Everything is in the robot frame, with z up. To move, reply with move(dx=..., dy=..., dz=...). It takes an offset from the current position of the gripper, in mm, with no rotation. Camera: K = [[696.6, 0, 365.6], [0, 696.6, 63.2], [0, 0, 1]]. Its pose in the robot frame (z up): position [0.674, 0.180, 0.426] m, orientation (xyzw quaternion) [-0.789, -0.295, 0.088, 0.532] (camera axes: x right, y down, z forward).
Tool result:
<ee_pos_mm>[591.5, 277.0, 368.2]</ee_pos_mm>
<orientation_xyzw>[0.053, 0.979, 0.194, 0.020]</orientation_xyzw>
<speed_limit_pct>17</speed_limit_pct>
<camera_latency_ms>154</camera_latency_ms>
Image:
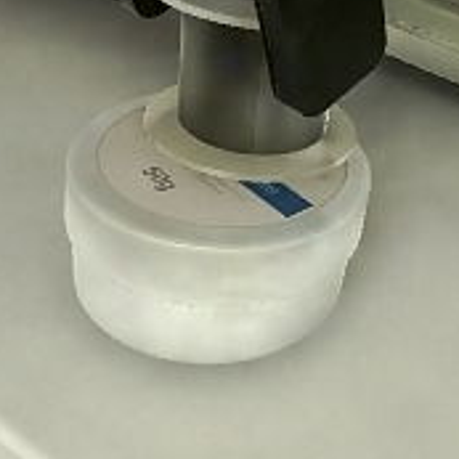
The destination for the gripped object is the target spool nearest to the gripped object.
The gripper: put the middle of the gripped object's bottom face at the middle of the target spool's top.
move(dx=2.4, dy=-9.7, dz=-1.3)
